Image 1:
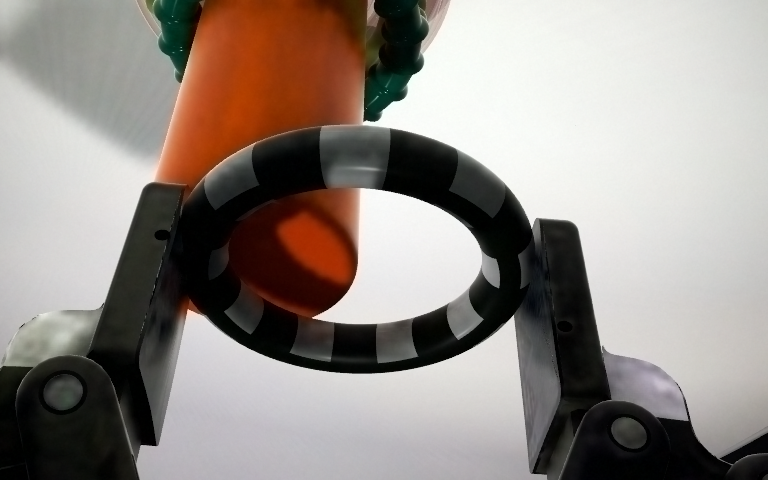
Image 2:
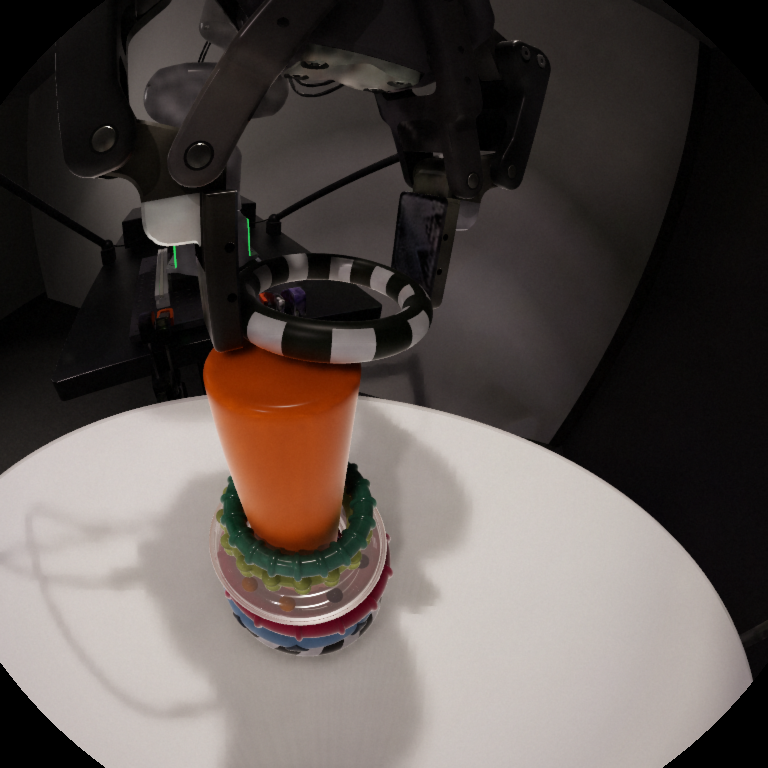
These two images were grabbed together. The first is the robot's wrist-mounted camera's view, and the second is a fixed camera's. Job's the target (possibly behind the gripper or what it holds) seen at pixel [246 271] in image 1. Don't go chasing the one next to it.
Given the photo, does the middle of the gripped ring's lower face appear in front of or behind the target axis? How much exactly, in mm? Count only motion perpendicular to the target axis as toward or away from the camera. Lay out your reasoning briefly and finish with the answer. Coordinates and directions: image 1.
Image 1: leading end at (356, 242), target at (246, 271)
Image 2: leading end at (328, 310), target at (281, 353)
Let g be the gap along the axis, d the offset away from image 1's camera, and s the offset to the right in image 1
s ≈ 18.6 mm
In image 1 it looks -7.5 mm out along the axis: 0.79 g + 0.61 d - 0.04 s = -7.5
In image 2 it looks 12.4 mm out along the axis: 0.83 g - 0.53 d + 0.16 s = 12.4
Solving: g = 2.3 mm, d = -14.1 mm
So: 14.1 mm in front
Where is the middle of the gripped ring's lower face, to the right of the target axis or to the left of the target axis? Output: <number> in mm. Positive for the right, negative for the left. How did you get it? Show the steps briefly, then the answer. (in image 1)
Leading end at (356, 242), target at (246, 271)
Gap along the axis ≈ 2.4 mm
Pushed straight on, it lands at (356, 232)
Its miss has a component of 104.9 px to the right
Scale that way ≈ 5.63 px/mm
Offset = 104.9 / 5.63 = 18.6 mm
So: +18.6
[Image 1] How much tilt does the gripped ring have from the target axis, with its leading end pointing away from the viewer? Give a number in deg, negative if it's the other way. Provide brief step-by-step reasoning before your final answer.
Leading end at (356, 242)
10 mm back along its center line: (354, 289)
If it were straight, that would be at (353, 289)
The difference has a component of 0.4 px away from the viewer
At about 3.71 px/mm, that's 0.4 / 3.71 = 0.1 mm
Its back end leans asin(0.1 / 10) = 1° that way, so its leading end points toward the viewer
So: -1
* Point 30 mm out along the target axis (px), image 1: (224, 416)
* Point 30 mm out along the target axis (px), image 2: (282, 231)
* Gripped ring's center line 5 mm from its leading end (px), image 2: (329, 294)
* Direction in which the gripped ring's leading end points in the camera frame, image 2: [-0.17, 0.77, 0.61]
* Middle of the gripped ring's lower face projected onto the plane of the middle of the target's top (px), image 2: (327, 317)
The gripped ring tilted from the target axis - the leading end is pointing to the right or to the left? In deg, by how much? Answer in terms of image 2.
1 deg left
